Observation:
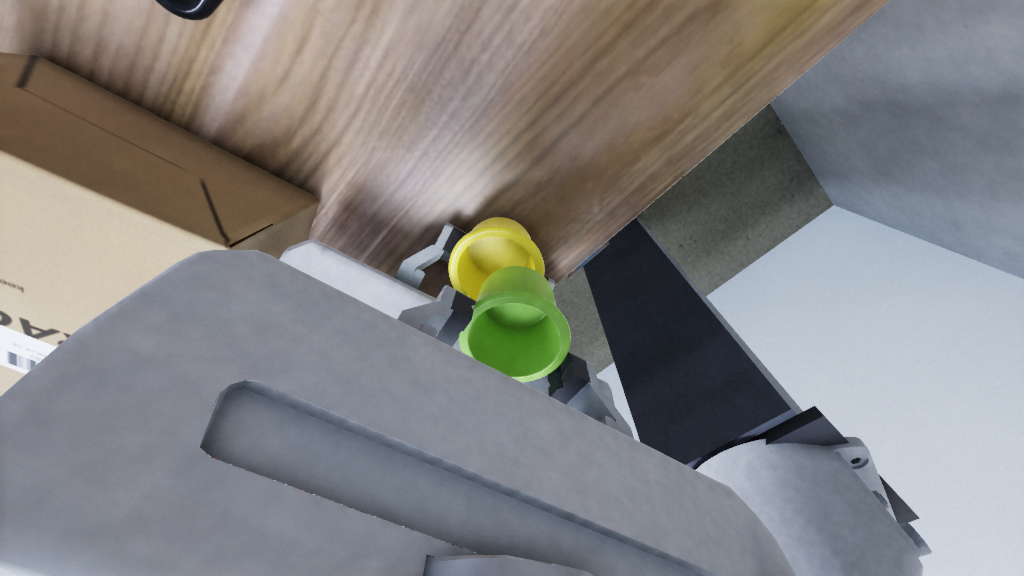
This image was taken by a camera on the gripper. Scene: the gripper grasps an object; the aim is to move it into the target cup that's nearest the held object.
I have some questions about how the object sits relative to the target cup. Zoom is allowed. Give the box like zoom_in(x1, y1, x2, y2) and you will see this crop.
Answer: zoom_in(410, 200, 640, 430)
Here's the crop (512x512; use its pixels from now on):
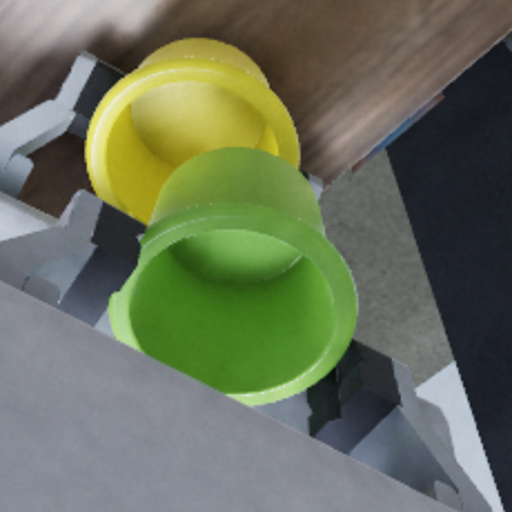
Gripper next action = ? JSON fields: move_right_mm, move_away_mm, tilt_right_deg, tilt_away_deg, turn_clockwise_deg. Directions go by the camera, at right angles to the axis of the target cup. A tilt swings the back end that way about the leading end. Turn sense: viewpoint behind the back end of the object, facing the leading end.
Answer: {"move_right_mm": -12.3, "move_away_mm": -5.0, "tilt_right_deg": 1, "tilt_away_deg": -1, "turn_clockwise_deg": 0}
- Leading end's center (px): (237, 219)
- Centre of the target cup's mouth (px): (192, 163)
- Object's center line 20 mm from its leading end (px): (234, 267)
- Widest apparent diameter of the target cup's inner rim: 175 px
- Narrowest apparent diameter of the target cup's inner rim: 153 px
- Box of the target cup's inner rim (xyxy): [104, 81, 278, 236]
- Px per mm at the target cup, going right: 3.9
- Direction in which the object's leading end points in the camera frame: [0.04, -0.50, 0.86]
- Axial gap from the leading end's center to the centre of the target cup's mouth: 17.9 mm
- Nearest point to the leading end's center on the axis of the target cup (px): (187, 197)
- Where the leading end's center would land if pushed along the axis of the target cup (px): (238, 183)
